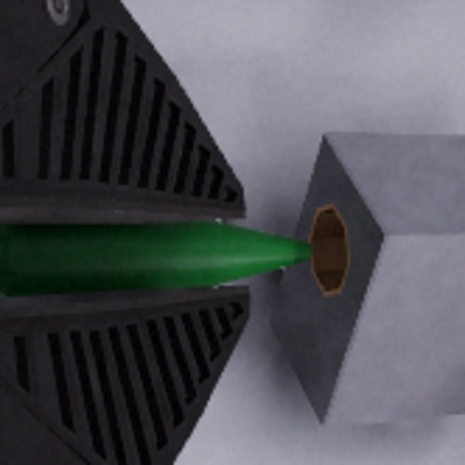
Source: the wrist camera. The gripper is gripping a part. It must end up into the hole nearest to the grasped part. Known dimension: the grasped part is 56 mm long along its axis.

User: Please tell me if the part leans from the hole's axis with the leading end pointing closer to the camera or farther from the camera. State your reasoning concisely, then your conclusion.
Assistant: If it were straight, the part would be seen about 66° from end-on
It's seen about 58° from end-on
Its rear end leans 66 - 58 = 8° closer to the camera, so its leading end points farther from the camera
=> Farther
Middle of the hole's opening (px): x=329, y=250
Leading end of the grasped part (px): x=308, y=251
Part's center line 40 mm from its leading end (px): x=45, y=258
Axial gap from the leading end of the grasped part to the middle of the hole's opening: 3.6 mm
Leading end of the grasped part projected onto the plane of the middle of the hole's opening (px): x=330, y=250
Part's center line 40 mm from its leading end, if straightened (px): x=29, y=258
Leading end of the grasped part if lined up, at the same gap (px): x=306, y=250
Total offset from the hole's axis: 0.6 mm
